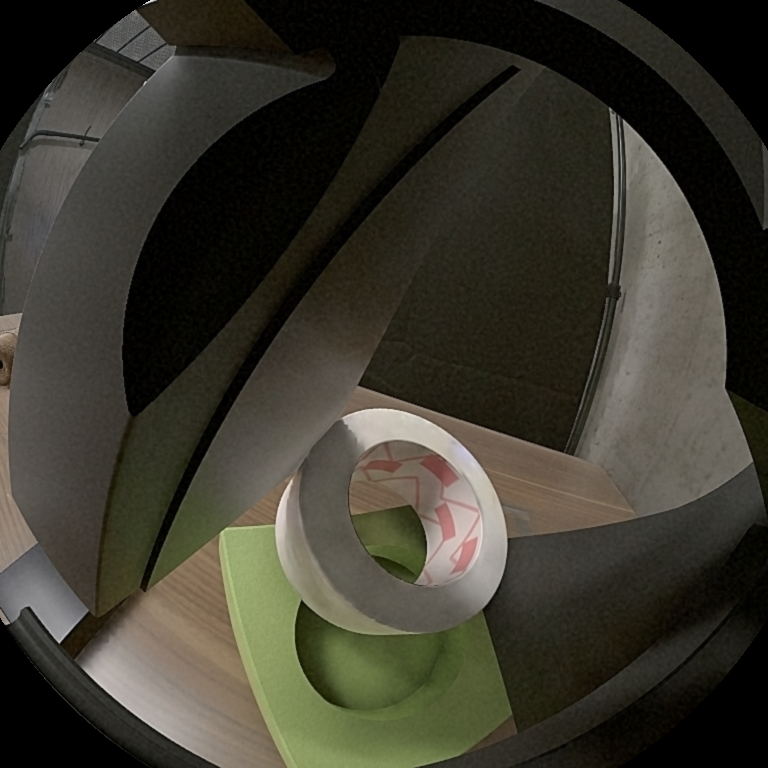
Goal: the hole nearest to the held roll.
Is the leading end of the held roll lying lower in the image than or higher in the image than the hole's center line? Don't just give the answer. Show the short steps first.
Leading end at [375, 536], hole at [393, 632]
Gap along the axis ≈ 10.0 mm
Pushed straight in, it lands at [362, 543]
Its miss has a component of 94.3 px up in the image
Scale that way ≈ 2.72 px/mm
Offset = 94.3 / 2.72 = 34.7 mm
Answer: Higher

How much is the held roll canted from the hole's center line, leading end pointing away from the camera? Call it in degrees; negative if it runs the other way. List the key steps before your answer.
If it were straight, the held roll would be seen about 31° from end-on
It's seen about 32° from end-on
Its rear end leans 32 - 31 = 1° away from the camera, so its leading end points toward the camera
Answer: -1
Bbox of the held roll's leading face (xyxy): [275, 451, 452, 634]
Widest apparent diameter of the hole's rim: 176 px
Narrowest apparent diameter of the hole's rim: 173 px
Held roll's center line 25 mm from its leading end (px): [417, 511]
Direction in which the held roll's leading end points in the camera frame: [-0.48, 0.64, 0.60]
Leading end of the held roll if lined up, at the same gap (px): [409, 631]
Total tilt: 1°
